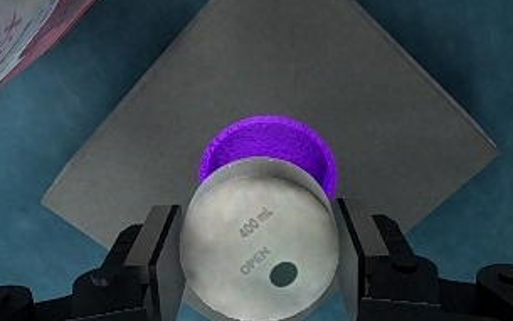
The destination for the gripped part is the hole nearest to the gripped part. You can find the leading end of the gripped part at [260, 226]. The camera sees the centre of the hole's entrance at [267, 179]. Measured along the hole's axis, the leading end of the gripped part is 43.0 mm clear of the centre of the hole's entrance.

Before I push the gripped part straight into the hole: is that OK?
Not yet. Tilt the gripped part's back end 10° away from the camera, pivoting on its leading end. Shift the gripped part 2.3 mm right and 7.5 mm away from the camera. Then guide it straight in.
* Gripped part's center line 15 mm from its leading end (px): [259, 248]
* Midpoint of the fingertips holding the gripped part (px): [259, 244]
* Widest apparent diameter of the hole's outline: 124 px
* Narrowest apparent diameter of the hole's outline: 109 px
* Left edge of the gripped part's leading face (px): [186, 226]
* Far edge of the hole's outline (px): [267, 232]
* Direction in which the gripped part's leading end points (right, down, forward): [-0.03, -0.28, 0.96]
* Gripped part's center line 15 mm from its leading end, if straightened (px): [259, 257]
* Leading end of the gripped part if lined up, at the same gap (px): [268, 249]
